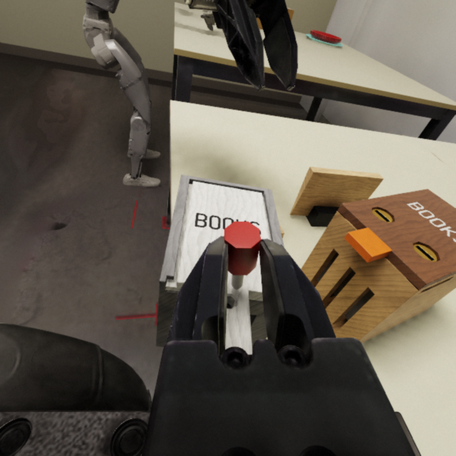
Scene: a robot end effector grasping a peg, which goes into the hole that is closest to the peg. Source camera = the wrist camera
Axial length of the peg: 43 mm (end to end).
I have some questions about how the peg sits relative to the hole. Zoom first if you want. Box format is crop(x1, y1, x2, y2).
crop(180, 230, 280, 330)
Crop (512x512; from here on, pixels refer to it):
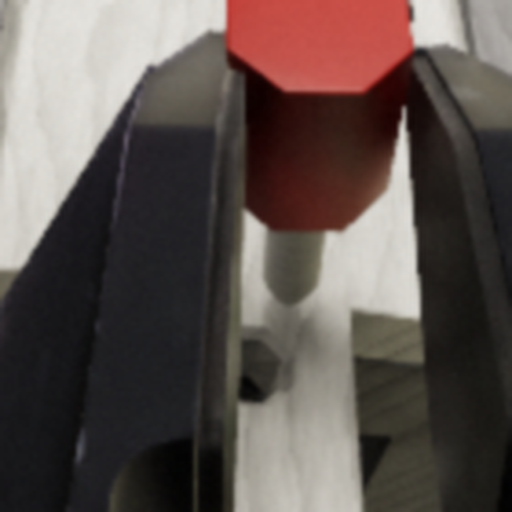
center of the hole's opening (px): (249, 364)
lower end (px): (288, 294)
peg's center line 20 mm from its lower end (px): (301, 183)
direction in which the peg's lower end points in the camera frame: [-0.03, 0.68, 0.73]
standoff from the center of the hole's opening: 3.2 mm
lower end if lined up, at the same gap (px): (256, 347)
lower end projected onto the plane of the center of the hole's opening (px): (282, 311)
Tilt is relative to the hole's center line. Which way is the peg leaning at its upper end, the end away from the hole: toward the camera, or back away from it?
Toward the camera
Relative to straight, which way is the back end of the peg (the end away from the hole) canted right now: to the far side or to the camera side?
Camera side
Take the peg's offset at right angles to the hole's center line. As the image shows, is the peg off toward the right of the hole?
Yes
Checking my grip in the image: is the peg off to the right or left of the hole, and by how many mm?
Right, 1.1 mm
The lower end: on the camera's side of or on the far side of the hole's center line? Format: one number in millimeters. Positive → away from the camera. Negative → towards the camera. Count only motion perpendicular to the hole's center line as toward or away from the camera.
7.5
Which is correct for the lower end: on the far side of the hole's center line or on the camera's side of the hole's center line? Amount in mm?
7.5 mm to the far side
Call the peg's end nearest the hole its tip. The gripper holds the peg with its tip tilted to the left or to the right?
The tip is tilted to the right.
